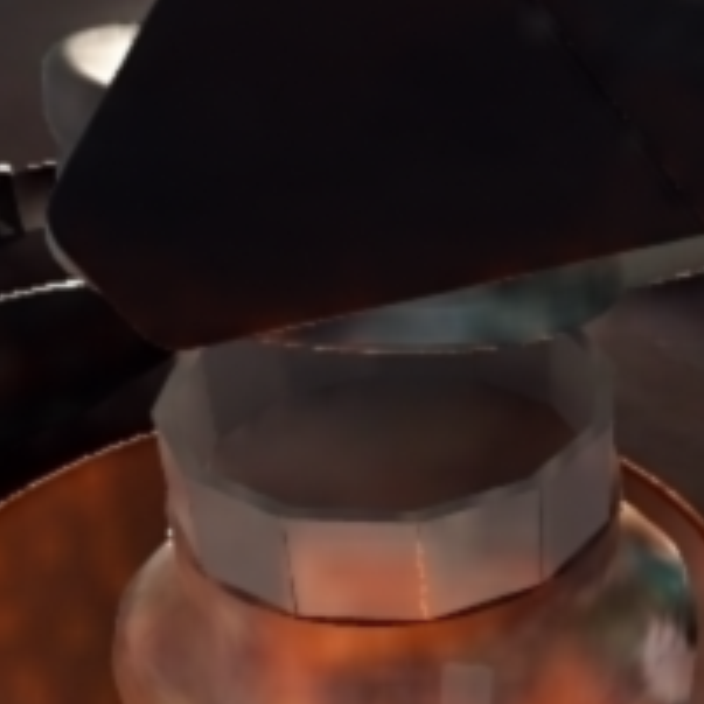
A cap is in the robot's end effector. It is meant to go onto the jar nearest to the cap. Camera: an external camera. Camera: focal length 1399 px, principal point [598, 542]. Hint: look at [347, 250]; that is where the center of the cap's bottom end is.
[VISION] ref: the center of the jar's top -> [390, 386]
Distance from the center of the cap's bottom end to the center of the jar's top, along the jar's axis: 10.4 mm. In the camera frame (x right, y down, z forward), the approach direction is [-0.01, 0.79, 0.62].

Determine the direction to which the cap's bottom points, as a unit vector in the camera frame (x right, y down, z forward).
[-0.13, 0.87, 0.47]
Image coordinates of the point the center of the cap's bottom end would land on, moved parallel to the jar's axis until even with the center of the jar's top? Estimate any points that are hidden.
[360, 369]
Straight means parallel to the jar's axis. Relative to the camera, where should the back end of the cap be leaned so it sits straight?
Toward the camera
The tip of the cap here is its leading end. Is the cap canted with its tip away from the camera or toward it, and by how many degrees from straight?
Tip toward the camera, 9°
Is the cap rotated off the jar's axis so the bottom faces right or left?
Left
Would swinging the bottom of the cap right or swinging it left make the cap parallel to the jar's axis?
Right
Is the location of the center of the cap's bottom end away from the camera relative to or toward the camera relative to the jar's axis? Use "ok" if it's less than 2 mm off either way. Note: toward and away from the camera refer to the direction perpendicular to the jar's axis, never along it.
Away
